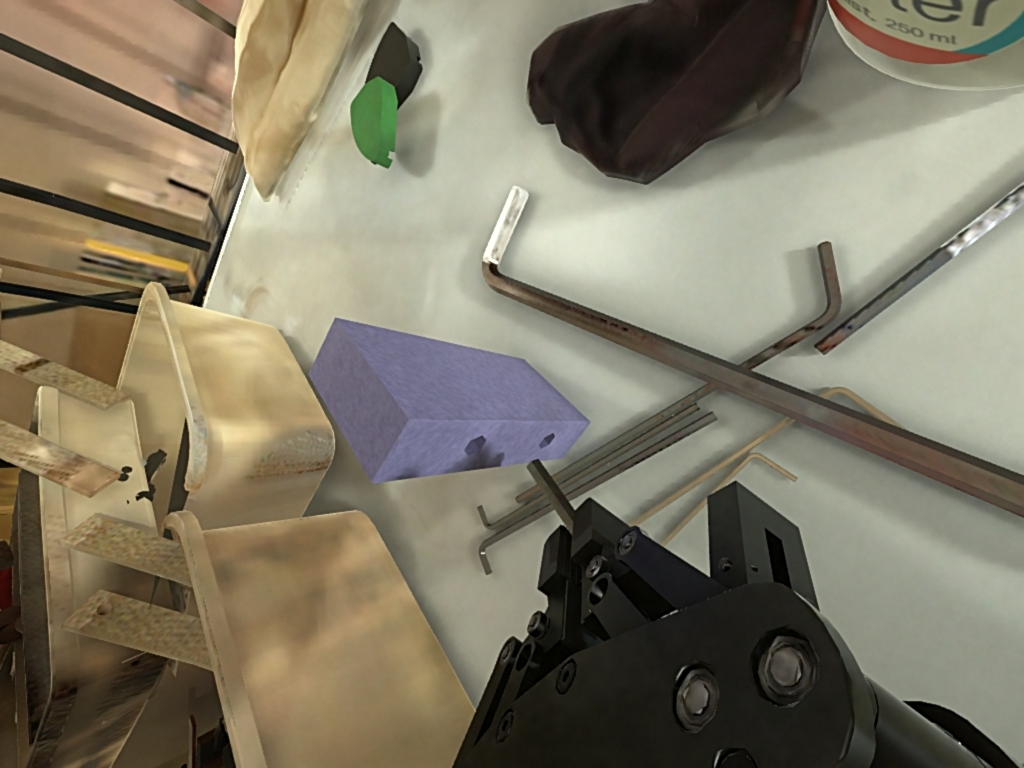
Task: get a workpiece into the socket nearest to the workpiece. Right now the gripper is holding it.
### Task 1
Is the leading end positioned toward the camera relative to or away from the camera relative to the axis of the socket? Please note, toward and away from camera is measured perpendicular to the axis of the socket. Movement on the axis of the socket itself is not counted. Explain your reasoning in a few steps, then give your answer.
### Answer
Leading end at [532, 463], socket at [475, 445]
Gap along the axis ≈ 13.5 mm
Pushed straight in, it lands at [506, 433]
Its miss has a component of 11.1 px away from the camera
Scale that way ≈ 1.47 px/mm
Offset = 11.1 / 1.47 = 7.6 mm
Answer: Away

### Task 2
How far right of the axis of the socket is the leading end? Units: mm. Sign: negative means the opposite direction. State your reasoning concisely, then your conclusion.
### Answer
Leading end at [532, 463], socket at [475, 445]
Gap along the axis ≈ 13.5 mm
Pushed straight in, it lands at [506, 433]
Its miss has a component of 31.2 px right
Scale that way ≈ 3.26 px/mm
Offset = 31.2 / 3.26 = 9.6 mm
Answer: 9.6

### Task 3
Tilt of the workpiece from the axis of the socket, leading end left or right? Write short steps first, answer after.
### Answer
Leading end at [532, 463]
10 mm back along its center line: [551, 490]
If it were straight, that would be at [554, 488]
The difference has a component of 3.9 px left
At about 3.48 px/mm, that's 3.9 / 3.48 = 1.1 mm
Its tail end leans asin(1.1 / 10) = 6° that way, so its leading end points right
Answer: Right
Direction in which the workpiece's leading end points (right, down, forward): [-0.50, -0.65, 0.57]
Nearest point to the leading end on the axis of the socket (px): [501, 478]
